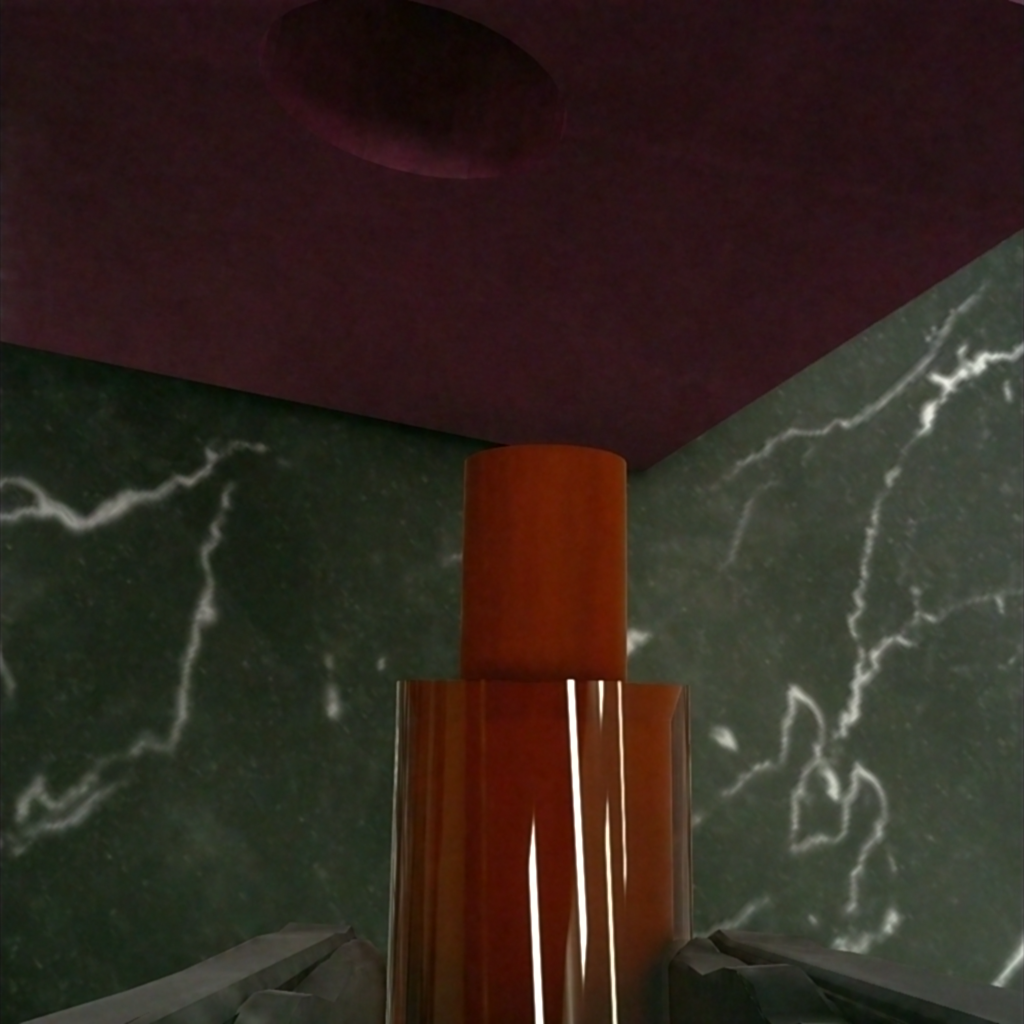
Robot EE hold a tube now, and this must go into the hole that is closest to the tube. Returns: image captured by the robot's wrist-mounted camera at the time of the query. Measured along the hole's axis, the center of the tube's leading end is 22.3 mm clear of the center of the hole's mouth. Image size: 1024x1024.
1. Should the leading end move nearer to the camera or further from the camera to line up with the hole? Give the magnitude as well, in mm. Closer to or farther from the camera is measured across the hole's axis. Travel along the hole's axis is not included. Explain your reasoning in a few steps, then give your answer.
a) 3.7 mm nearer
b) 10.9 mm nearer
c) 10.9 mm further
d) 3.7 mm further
Leading end at [545, 464], hole at [413, 99]
Gap along the axis ≈ 22.3 mm
Pushed straight in, it lands at [603, 105]
Its miss has a component of 33.0 px nearer to the camera
Scale that way ≈ 9.0 px/mm
Offset = 33.0 / 9.0 = 3.7 mm
So: d

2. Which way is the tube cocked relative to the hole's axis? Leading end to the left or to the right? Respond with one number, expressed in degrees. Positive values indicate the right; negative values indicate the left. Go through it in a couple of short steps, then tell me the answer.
Leading end at [545, 464]
20 mm back along its center line: [541, 835]
If it were straight, that would be at [485, 830]
The difference has a component of 55.1 px to the right
At about 18.93 px/mm, that's 55.1 / 18.93 = 2.9 mm
Its back end leans asin(2.9 / 20) = 8° that way, so its leading end points to the left
So: -8

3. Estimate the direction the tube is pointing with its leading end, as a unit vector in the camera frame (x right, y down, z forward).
[0.02, -0.98, 0.18]
